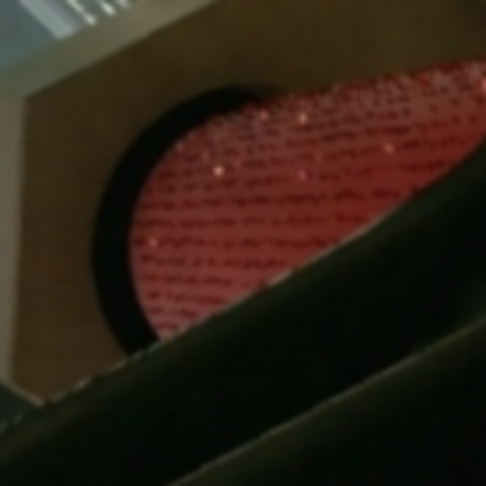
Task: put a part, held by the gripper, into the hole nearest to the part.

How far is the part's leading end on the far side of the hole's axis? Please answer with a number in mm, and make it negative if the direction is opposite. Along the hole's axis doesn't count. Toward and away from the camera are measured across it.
+0.6
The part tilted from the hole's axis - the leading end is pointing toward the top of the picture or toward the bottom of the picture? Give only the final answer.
Down
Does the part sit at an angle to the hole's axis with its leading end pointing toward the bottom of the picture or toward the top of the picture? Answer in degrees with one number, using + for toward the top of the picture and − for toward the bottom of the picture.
-5
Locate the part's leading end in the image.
(264, 247)
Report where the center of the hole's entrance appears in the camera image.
(254, 248)
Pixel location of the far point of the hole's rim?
(399, 293)
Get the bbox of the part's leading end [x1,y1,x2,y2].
[128, 109, 393, 386]
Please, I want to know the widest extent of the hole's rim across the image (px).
329 px
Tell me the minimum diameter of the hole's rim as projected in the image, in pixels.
311 px
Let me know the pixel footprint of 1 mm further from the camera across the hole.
6.9
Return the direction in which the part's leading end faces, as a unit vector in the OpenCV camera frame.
[-0.38, 0.05, 0.92]
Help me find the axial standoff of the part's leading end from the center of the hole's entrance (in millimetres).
2.3 mm
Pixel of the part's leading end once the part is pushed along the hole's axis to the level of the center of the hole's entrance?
(259, 245)
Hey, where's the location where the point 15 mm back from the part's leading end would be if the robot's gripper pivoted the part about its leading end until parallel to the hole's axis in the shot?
(299, 258)
